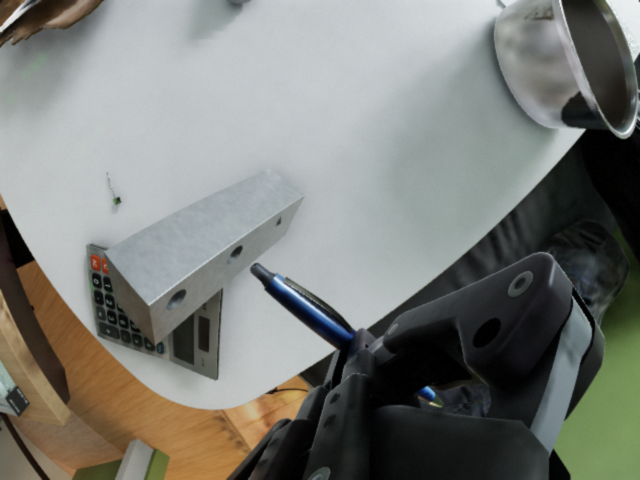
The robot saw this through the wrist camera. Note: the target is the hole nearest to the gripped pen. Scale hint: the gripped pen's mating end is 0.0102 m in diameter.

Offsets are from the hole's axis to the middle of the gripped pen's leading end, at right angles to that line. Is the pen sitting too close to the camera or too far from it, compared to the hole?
Too close
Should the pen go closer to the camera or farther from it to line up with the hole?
Farther
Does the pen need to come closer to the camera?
No.
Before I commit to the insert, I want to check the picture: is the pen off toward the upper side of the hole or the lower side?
It's off toward the upper side in the picture.
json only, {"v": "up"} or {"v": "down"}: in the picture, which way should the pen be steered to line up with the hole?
{"v": "down"}
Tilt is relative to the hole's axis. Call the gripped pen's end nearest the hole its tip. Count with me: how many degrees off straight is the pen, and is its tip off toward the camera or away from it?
13 degrees, toward the camera.
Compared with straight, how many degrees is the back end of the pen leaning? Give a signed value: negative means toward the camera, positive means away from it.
+13°
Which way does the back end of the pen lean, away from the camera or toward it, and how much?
Away from the camera, 13 degrees.
